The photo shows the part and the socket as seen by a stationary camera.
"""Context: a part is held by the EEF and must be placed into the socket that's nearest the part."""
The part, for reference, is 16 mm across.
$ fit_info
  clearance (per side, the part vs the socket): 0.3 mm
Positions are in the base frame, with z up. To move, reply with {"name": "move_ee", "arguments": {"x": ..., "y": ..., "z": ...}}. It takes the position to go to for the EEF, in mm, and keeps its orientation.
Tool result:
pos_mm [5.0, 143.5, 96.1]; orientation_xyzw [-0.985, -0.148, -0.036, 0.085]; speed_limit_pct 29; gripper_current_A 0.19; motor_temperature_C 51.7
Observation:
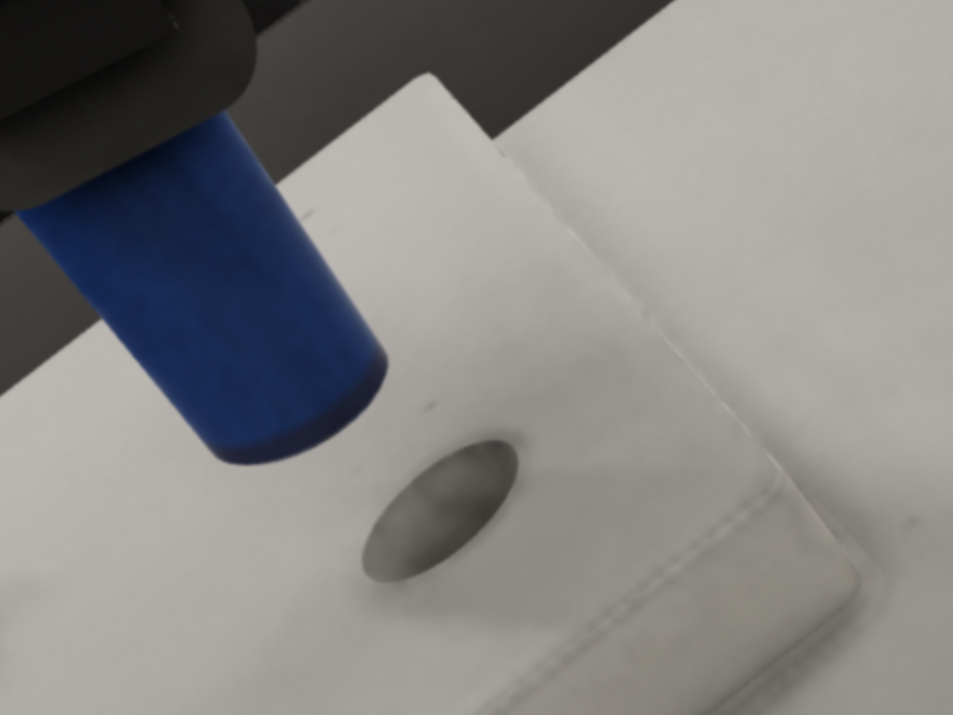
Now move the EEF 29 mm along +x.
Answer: {"name": "move_ee", "arguments": {"x": 34.0, "y": 143.5, "z": 96.1}}
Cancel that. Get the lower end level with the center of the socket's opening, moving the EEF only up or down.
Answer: {"name": "move_ee", "arguments": {"x": 5.0, "y": 143.5, "z": 82.0}}
